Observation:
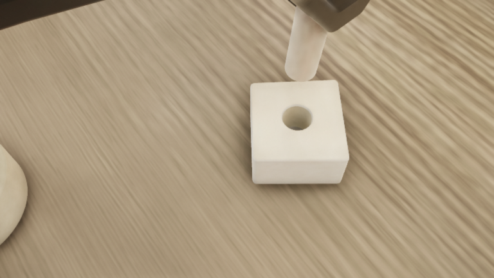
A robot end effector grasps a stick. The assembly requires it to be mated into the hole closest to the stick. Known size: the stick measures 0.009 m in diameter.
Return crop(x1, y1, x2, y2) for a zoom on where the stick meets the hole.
crop(200, 0, 390, 190)
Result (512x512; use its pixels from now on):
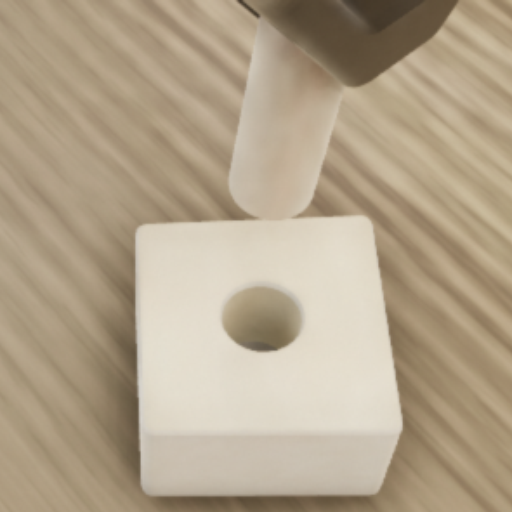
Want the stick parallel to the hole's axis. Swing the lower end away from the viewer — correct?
no
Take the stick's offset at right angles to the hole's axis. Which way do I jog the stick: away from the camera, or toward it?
toward
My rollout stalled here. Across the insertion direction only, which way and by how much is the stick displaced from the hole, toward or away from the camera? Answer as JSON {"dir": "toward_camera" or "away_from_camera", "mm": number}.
{"dir": "away_from_camera", "mm": 3.6}
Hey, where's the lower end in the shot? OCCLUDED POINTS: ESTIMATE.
(270, 187)
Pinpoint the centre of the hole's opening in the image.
(262, 314)
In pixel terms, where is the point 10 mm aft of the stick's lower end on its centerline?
(285, 125)
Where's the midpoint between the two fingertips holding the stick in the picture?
(345, 27)
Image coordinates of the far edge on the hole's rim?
(267, 281)
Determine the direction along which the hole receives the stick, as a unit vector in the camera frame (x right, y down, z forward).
[0.01, 0.52, 0.85]
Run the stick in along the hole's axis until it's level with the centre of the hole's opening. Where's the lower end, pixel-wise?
(256, 288)
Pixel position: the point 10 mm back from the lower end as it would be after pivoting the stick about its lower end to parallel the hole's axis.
(279, 121)
